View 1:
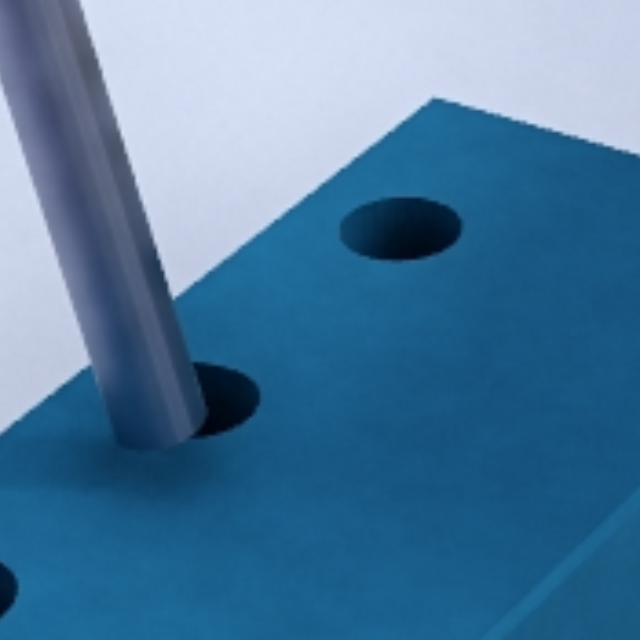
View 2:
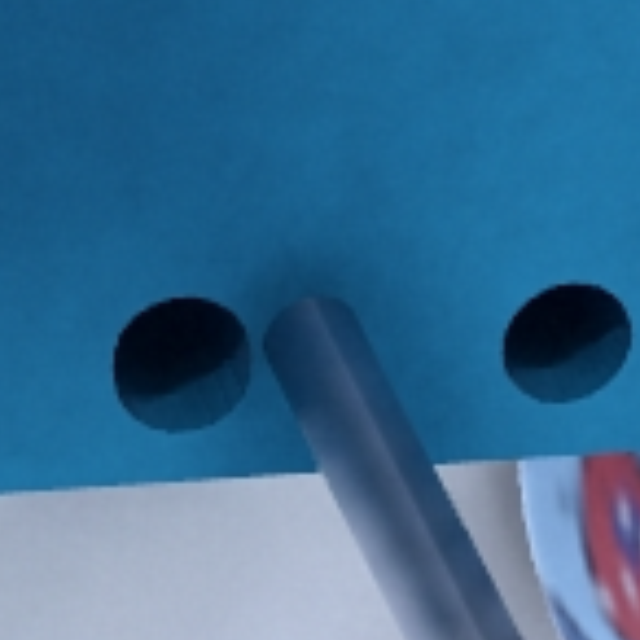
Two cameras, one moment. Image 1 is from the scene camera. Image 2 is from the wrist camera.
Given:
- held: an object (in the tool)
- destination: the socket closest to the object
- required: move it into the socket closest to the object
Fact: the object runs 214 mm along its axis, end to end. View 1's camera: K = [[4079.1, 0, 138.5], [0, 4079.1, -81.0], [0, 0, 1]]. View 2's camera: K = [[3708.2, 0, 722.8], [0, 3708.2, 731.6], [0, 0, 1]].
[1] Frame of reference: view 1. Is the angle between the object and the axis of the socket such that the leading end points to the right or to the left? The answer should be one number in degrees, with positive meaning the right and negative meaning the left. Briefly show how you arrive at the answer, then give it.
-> Leading end at (161, 426)
20 mm back along its center line: (85, 152)
If it were straight, that would be at (136, 147)
The difference has a component of 51.3 px to the left
At about 16.61 px/mm, that's 51.3 / 16.61 = 3.1 mm
Its rear end leans asin(3.1 / 20) = 9° that way, so its leading end points to the right
Answer: +9

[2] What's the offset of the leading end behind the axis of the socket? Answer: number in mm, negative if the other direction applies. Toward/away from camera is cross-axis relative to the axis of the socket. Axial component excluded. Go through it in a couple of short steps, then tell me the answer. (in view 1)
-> View 1: leading end at (161, 426), socket at (188, 399)
View 2: leading end at (309, 334), socket at (182, 365)
Let g be the gap along the axis, d the offset away from view 1's camera, and s the offset to the right in view 1
s ≈ -1.9 mm
In view 1 it looks -1.5 mm out along the axis: 0.84 g + 0.54 d = -1.5
In view 2 it looks 7.8 mm across the axis (right is positive): -0.95 d - 0.3 s = 7.8
Solving: g = 3.1 mm, d = -7.6 mm
Answer: -7.6

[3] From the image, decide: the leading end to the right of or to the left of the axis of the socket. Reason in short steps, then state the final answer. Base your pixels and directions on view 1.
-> Leading end at (161, 426), socket at (188, 399)
Gap along the axis ≈ 3.1 mm
Pushed straight in, it lands at (164, 467)
Its miss has a component of 29.7 px to the left
Scale that way ≈ 15.76 px/mm
Offset = 29.7 / 15.76 = 1.9 mm
Answer: left
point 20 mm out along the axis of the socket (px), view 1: (165, 128)
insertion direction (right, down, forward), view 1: [0.08, 0.89, 0.44]
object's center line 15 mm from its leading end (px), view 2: (388, 483)
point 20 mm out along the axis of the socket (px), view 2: (254, 531)
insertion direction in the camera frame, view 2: [-0.32, -0.55, 0.77]
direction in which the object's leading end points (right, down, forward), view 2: [-0.38, -0.64, 0.67]
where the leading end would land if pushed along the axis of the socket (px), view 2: (298, 310)
